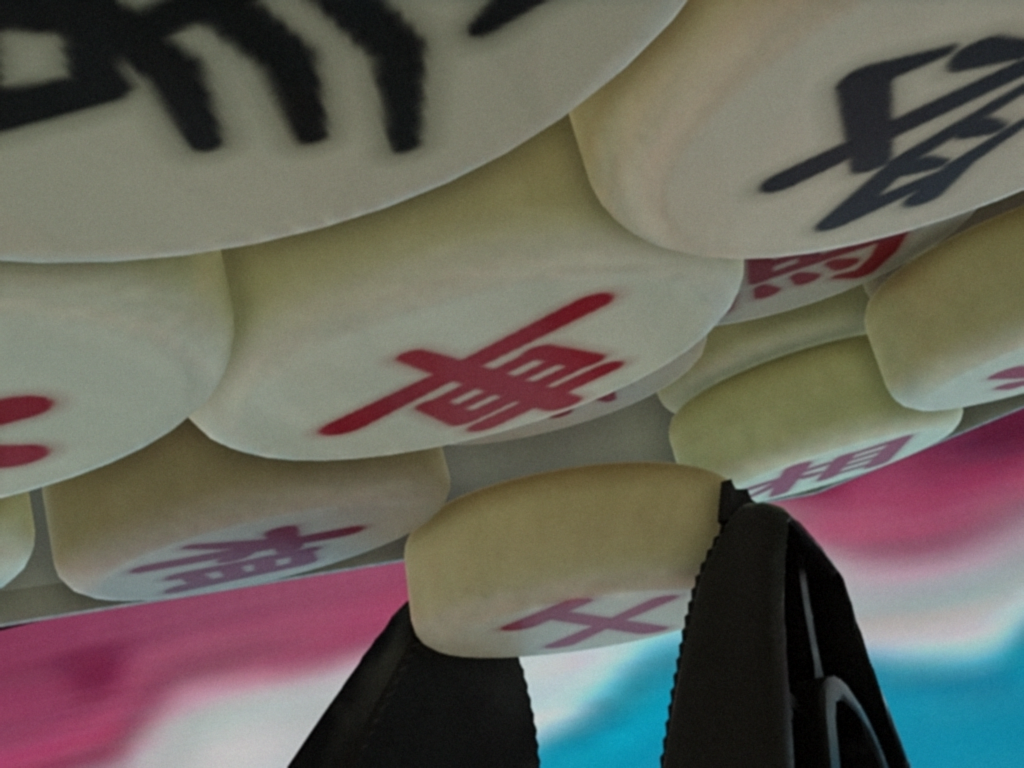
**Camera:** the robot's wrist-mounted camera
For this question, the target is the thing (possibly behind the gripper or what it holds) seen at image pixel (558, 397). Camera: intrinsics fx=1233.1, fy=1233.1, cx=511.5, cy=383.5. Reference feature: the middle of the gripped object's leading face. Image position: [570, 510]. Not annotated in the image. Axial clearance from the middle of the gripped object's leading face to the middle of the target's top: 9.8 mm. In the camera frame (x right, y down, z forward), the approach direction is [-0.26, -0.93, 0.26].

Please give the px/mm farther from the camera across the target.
3.0
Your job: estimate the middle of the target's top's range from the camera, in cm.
10.2 cm
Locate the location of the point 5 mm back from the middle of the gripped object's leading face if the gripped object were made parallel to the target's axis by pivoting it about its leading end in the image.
[587, 572]
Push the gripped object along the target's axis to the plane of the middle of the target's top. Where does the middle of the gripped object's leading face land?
[537, 394]
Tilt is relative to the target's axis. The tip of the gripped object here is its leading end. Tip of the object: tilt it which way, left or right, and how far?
6° to the left
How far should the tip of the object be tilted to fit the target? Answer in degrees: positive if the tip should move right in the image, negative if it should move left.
-6°
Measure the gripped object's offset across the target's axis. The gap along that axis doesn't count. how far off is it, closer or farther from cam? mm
closer, 3 mm
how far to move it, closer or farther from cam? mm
farther, 3 mm
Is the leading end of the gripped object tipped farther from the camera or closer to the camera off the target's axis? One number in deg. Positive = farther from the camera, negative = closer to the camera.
6
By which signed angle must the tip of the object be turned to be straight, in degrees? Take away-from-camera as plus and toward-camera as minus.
-6°
